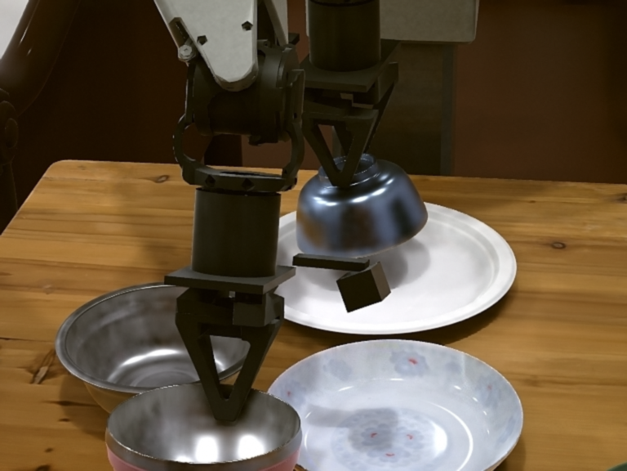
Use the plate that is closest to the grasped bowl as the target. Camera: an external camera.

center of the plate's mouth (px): [376, 260]
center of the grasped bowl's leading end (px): [362, 229]
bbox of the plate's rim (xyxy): [254, 205, 500, 324]
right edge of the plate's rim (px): [500, 260]
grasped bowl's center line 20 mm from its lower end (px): [357, 208]
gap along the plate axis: 16.8 mm
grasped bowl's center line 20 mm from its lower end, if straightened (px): [362, 208]
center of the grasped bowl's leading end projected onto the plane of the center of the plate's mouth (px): [362, 246]
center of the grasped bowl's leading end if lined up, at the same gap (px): [376, 243]
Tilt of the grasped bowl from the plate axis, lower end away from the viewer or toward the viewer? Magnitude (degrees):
3.3° toward
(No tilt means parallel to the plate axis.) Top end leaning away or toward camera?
away
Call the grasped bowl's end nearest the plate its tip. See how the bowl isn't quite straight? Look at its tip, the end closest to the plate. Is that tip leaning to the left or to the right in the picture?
Right
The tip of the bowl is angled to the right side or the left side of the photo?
It is angled to the right side.
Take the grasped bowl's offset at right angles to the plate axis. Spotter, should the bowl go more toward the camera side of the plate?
Yes
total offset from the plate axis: 27.2 mm
